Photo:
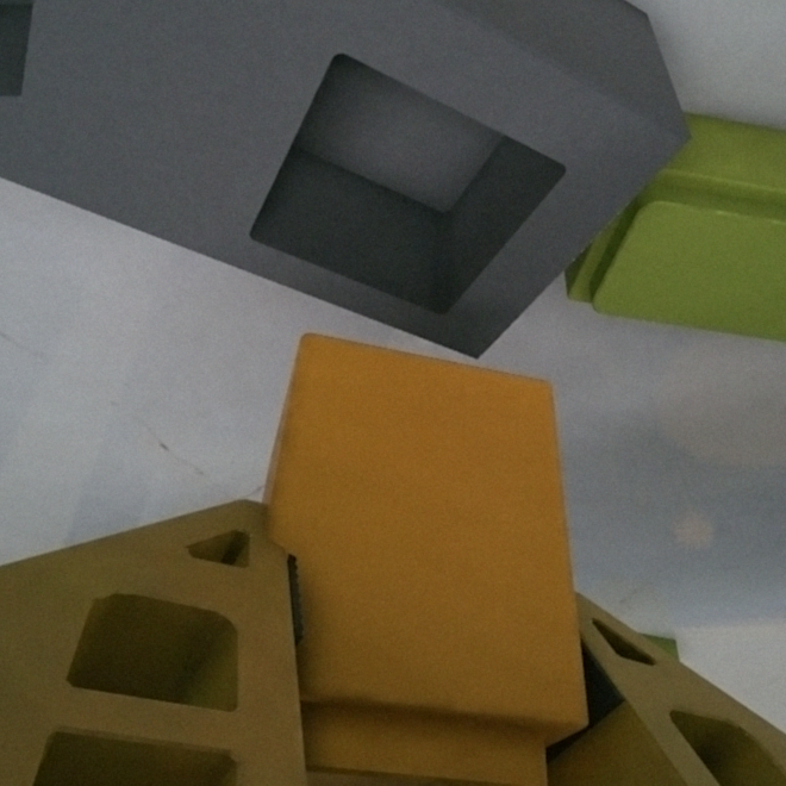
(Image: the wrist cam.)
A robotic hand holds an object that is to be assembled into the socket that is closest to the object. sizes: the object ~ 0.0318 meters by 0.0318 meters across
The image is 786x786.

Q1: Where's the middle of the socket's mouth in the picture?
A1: (399, 204)

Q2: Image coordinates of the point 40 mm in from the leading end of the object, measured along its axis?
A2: (379, 762)

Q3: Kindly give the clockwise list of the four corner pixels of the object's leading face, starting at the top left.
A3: (302, 329), (555, 381), (472, 498), (268, 463)

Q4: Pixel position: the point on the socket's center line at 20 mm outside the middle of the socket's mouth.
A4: (389, 308)

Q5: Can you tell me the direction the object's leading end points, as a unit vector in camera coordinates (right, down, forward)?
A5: [0.04, -0.75, 0.66]

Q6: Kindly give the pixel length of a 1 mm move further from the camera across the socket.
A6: 5.6

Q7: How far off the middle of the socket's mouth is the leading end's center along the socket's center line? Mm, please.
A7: 25 mm

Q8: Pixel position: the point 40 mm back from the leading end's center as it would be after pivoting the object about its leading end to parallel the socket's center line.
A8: (376, 761)

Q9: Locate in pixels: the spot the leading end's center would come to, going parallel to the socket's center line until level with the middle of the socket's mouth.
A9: (408, 294)

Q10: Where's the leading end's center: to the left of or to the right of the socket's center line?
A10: right

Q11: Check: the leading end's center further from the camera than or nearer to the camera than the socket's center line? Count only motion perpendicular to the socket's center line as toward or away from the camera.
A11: further

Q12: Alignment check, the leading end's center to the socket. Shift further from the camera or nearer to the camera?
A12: nearer

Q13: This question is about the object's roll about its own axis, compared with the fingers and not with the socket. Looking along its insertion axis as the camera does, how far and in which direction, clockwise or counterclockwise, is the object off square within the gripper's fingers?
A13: It's 13° counterclockwise off square in the fingers.

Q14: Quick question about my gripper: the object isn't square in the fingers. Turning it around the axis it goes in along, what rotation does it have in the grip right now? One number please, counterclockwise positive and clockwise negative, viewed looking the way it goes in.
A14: 13°

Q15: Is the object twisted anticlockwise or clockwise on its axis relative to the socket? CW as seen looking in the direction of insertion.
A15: anticlockwise
